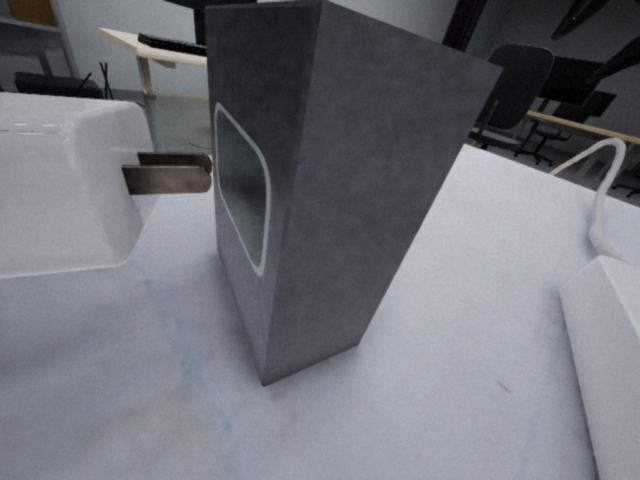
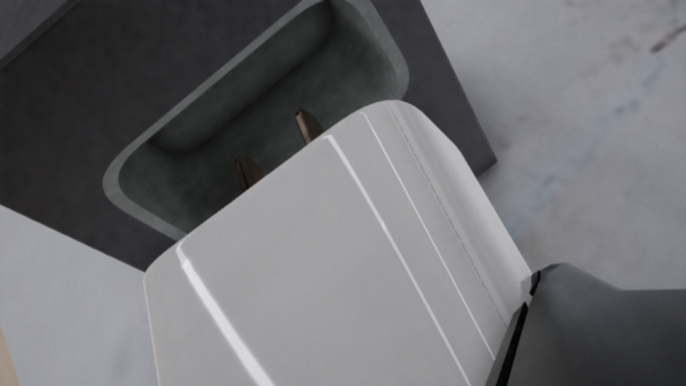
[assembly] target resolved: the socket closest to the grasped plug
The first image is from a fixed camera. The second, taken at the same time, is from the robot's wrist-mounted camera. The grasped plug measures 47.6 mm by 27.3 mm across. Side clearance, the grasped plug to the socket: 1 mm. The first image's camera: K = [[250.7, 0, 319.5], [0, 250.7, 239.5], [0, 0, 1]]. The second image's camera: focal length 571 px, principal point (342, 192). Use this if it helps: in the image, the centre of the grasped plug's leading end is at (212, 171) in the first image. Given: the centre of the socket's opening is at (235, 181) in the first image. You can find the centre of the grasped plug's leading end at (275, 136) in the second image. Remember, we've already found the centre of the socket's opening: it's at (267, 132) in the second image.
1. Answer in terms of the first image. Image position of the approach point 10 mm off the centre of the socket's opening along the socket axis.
(196, 182)

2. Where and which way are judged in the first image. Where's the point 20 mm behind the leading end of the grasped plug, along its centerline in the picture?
(118, 171)

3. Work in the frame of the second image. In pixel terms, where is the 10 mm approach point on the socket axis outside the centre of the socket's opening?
(288, 167)

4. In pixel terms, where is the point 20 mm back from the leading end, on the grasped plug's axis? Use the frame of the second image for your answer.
(311, 236)

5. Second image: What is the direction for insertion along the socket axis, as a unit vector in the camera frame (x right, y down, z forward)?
[-0.44, -0.65, 0.62]

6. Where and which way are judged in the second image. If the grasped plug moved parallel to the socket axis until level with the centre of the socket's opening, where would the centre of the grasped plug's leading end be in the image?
(262, 115)

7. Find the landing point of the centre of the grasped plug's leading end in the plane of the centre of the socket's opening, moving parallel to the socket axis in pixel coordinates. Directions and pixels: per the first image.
(236, 171)

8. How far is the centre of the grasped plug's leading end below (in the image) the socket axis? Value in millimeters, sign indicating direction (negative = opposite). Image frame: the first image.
-2.7

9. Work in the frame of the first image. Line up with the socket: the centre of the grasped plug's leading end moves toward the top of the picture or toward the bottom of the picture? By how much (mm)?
2.7 mm down

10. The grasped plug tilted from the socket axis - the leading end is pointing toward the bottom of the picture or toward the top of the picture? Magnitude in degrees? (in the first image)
0.7° down

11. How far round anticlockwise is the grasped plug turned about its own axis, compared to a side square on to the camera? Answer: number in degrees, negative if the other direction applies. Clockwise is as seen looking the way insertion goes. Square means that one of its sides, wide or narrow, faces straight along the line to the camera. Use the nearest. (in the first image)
-15.8

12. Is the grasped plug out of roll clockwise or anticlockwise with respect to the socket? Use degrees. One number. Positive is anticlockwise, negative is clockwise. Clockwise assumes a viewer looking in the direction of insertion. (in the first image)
8.2

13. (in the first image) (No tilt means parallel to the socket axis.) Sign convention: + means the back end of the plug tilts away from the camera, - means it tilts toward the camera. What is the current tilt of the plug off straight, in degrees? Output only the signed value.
+10.6

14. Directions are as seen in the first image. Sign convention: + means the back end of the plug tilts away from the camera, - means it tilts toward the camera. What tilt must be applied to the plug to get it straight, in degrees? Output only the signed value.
-10.6

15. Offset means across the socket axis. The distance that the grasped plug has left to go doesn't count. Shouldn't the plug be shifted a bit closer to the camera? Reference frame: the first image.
No

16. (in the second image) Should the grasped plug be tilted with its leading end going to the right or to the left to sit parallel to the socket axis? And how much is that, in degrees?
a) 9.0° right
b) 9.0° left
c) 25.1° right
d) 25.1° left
b

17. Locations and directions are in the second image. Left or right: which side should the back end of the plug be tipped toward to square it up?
Right
